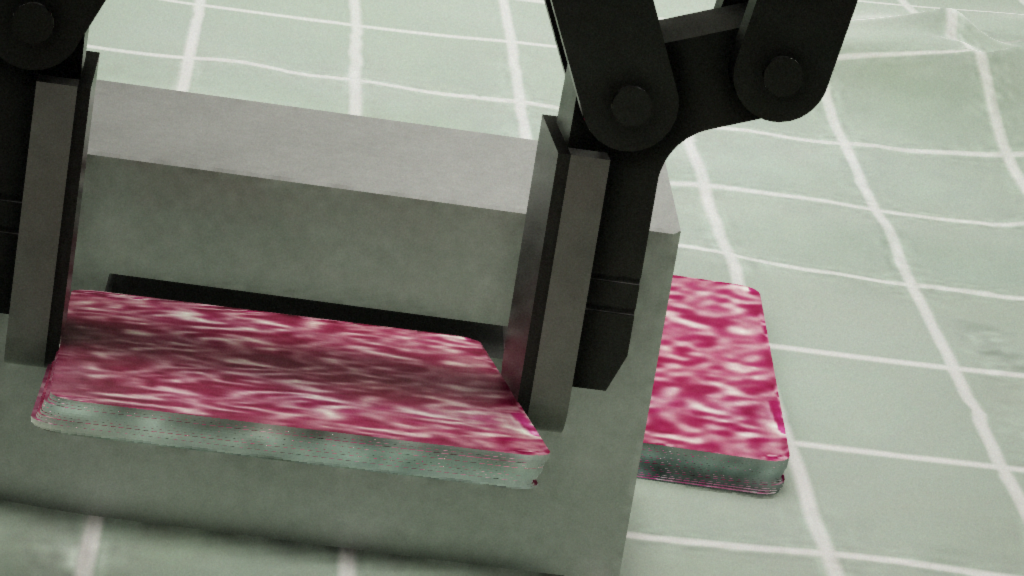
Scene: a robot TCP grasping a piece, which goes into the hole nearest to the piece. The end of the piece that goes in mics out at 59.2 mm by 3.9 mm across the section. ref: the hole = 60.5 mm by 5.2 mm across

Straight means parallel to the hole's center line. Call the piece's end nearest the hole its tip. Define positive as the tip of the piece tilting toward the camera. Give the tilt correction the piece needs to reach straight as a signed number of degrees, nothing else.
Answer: 12

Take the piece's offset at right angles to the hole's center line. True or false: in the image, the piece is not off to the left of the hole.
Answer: False

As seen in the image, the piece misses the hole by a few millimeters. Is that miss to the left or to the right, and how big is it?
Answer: To the left, 4.3 mm

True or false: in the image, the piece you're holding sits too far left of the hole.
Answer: True

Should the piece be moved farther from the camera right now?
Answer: Yes

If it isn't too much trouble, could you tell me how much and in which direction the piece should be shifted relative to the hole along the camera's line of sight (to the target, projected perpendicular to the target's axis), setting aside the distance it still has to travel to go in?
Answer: 3.8 mm away from the camera

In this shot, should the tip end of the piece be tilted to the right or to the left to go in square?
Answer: It should be tilted to the right.
